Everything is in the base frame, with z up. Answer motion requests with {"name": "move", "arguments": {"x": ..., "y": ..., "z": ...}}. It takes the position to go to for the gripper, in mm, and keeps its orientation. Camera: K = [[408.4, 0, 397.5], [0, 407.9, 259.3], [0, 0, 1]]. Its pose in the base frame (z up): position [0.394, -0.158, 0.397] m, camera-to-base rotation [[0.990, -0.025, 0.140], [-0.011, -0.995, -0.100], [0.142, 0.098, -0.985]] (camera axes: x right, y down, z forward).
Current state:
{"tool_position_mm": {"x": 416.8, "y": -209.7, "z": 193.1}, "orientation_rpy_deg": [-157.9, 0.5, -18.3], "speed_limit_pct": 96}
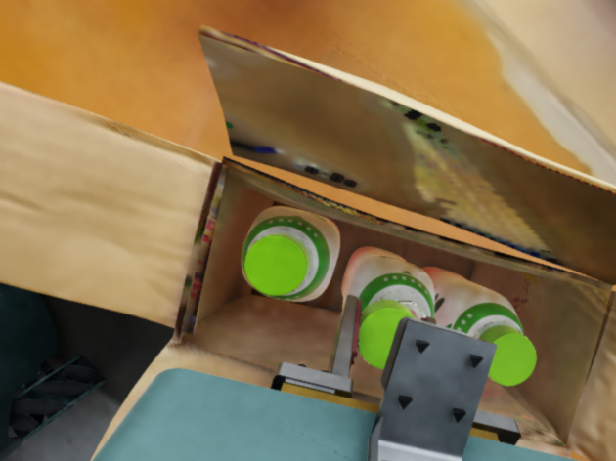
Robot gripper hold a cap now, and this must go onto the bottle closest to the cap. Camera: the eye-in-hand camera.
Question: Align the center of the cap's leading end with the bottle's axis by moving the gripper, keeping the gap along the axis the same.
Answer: {"name": "move", "arguments": {"x": 427.7, "y": -211.6, "z": 193.1}}
